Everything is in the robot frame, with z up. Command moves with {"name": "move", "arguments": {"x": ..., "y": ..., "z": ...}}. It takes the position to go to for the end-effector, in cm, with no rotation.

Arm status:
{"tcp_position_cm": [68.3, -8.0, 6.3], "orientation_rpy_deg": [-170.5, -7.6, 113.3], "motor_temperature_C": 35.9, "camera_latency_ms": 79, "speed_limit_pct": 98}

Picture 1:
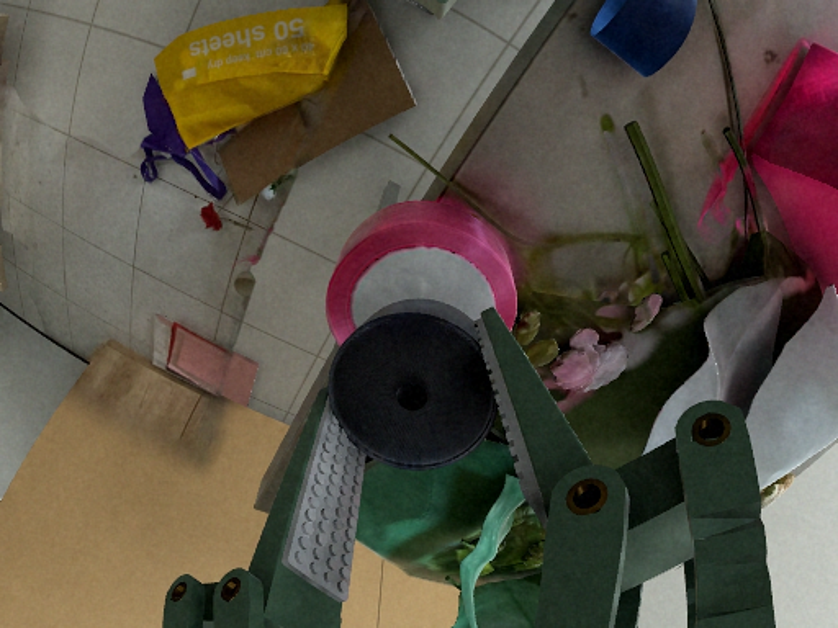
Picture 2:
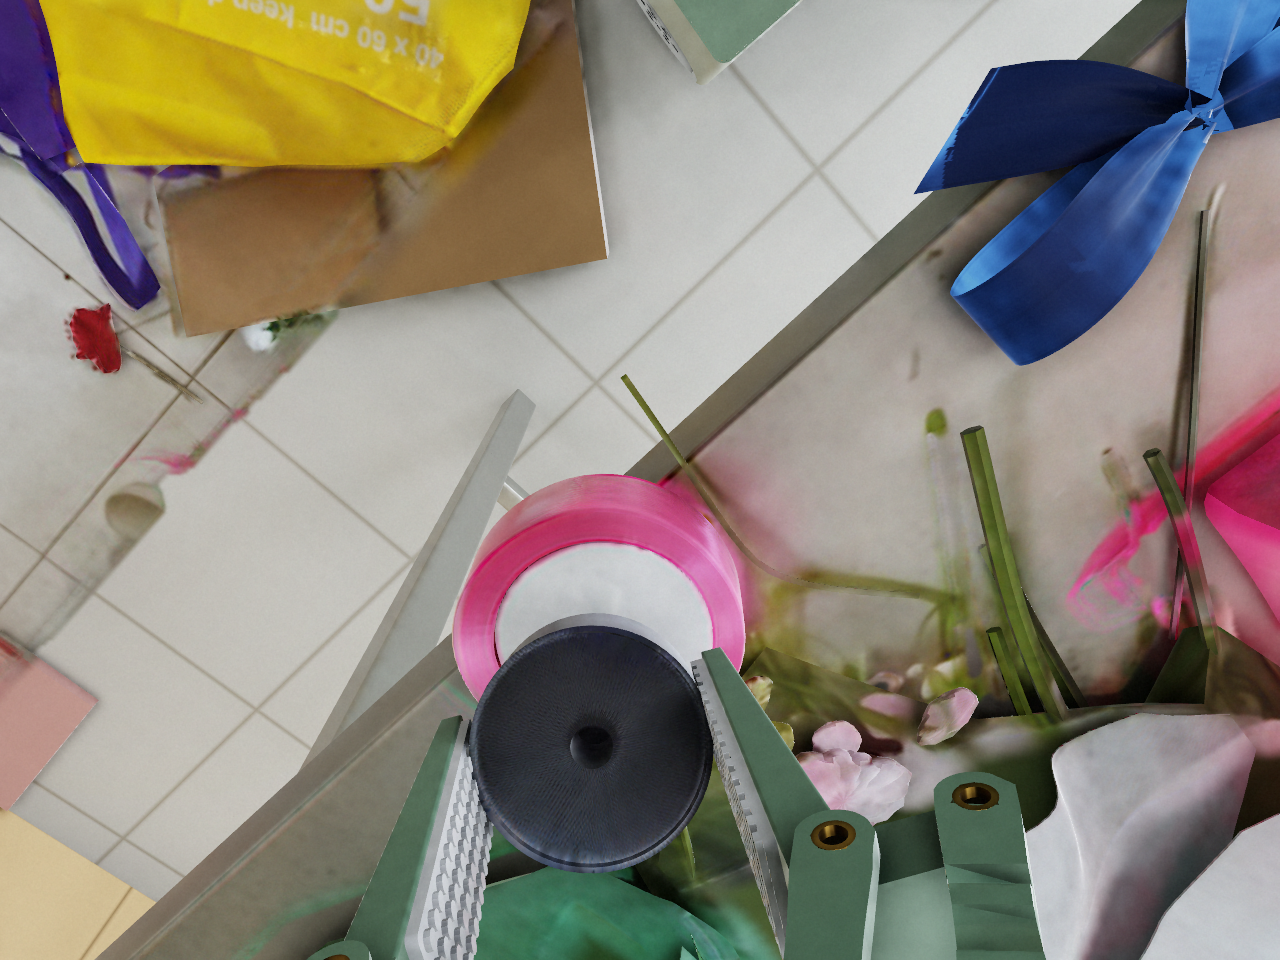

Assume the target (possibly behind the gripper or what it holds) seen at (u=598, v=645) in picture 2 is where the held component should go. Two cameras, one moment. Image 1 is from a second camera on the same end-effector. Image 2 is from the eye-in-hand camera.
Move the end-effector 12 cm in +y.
{"name": "move", "arguments": {"x": 68.3, "y": 4.0, "z": 6.3}}

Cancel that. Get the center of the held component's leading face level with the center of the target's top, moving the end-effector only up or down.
{"name": "move", "arguments": {"x": 68.3, "y": -8.0, "z": 3.2}}
